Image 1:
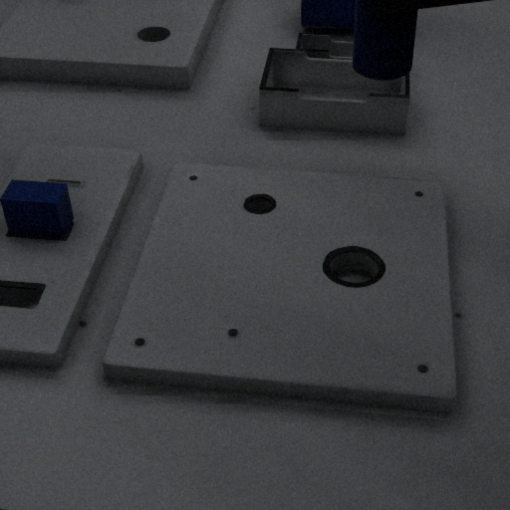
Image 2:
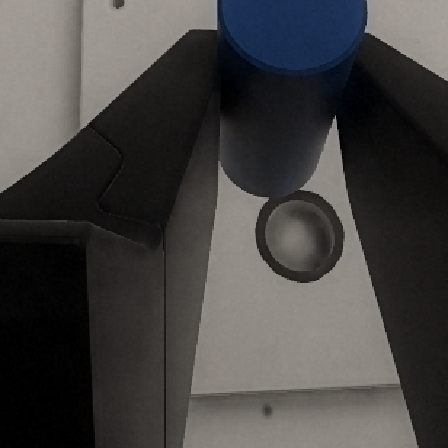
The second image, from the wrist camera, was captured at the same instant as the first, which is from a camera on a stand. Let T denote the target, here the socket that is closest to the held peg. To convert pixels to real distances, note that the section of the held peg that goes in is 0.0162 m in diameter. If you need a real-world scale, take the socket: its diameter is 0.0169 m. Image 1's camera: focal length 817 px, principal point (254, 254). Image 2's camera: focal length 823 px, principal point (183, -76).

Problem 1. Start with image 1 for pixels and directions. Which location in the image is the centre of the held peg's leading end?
(381, 66)
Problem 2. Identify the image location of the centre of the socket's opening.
(354, 266)
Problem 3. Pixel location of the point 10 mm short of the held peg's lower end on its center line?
(384, 32)
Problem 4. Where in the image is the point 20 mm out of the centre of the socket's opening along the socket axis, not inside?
(357, 222)
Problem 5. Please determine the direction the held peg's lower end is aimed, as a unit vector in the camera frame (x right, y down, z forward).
[0.03, 0.75, 0.66]
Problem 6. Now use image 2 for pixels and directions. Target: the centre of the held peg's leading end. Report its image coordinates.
(268, 146)
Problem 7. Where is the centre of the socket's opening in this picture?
(299, 234)
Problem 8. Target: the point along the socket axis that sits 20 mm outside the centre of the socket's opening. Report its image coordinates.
(306, 216)
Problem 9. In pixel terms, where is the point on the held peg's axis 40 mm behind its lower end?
(284, 41)
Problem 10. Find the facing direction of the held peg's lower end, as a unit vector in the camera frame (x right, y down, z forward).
[0.04, 0.54, 0.84]
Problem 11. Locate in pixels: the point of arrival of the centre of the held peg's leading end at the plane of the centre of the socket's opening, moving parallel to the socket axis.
(251, 248)
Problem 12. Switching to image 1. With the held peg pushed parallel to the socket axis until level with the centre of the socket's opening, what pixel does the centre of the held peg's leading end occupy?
(360, 290)
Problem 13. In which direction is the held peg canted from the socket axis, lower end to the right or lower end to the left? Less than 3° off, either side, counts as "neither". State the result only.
neither
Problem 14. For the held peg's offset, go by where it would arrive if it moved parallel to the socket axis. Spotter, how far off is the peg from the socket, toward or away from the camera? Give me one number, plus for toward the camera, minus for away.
+12.2 mm
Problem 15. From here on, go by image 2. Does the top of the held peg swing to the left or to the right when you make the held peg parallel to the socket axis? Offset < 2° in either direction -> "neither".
neither
